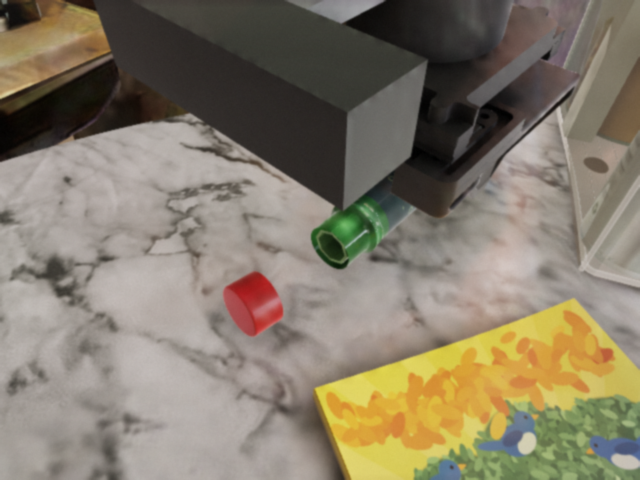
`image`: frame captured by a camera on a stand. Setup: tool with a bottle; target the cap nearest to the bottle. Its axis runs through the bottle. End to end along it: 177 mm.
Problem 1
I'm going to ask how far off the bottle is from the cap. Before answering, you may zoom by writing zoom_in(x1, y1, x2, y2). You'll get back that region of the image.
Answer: zoom_in(220, 160, 440, 380)
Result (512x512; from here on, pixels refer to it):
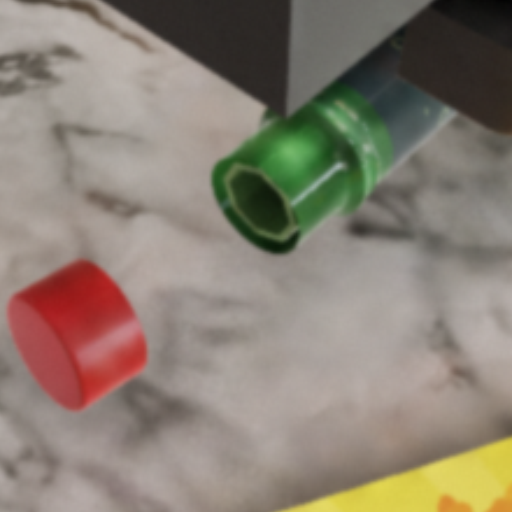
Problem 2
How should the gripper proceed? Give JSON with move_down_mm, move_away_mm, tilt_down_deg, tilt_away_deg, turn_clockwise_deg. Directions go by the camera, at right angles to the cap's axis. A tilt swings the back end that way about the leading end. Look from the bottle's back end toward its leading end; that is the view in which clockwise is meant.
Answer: {"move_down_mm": 3.3, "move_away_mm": 5.0, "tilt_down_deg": 8, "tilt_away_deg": 0, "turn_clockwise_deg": 0}
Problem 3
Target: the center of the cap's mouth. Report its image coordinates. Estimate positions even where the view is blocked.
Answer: (106, 316)
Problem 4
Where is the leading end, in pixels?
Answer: (254, 206)
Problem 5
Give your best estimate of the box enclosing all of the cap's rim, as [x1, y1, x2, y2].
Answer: [69, 260, 146, 370]
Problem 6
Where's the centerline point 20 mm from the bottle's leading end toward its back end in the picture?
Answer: (318, 152)
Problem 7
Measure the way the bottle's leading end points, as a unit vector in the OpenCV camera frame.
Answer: [-0.66, 0.53, -0.53]
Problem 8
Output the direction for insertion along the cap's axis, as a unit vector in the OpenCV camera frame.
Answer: [-0.74, 0.43, -0.52]
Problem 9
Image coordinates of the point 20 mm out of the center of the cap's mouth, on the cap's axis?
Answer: (191, 264)
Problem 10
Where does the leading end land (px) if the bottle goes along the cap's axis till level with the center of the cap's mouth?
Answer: (106, 294)
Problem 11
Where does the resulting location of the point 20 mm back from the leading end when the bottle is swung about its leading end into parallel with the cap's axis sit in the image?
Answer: (326, 163)
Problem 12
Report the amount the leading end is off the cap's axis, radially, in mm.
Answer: 5.9 mm
